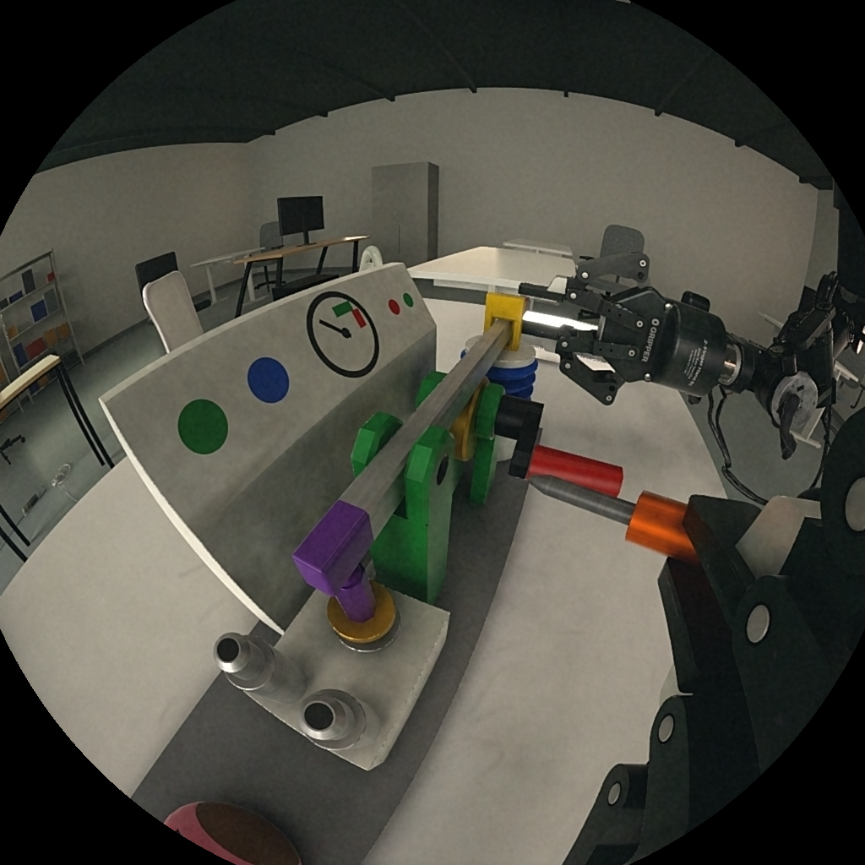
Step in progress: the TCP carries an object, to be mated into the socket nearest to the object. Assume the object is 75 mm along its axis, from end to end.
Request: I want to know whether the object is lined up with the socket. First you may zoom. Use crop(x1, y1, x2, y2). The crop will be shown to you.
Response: crop(390, 330, 660, 600)
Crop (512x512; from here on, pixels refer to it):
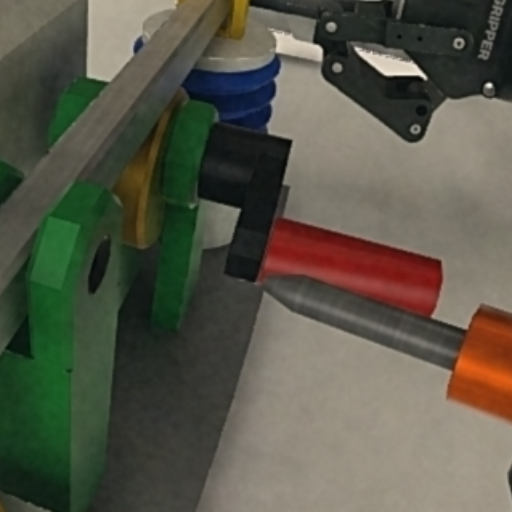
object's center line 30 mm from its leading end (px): (444, 345)
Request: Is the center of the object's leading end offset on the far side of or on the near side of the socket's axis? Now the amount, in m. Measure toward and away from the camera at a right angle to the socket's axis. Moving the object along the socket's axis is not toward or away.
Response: far side, 0.0010 m
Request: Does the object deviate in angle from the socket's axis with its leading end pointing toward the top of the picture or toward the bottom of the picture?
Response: up
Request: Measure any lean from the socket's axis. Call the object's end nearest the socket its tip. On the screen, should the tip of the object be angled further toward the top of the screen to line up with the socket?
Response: No
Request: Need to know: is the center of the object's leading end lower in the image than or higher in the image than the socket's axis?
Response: higher
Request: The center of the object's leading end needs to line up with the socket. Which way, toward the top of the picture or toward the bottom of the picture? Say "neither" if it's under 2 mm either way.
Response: down
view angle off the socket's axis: 75°
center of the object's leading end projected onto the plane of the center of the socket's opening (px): (109, 236)
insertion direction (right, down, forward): [-0.92, -0.25, 0.31]
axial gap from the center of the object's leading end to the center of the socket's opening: 0.0265 m
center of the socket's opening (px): (99, 265)
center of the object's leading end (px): (266, 281)
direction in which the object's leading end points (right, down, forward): [-0.69, -0.23, 0.69]
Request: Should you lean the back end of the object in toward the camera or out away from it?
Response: away
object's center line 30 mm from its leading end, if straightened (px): (441, 329)
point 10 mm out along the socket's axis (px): (157, 282)
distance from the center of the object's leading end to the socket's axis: 0.0050 m
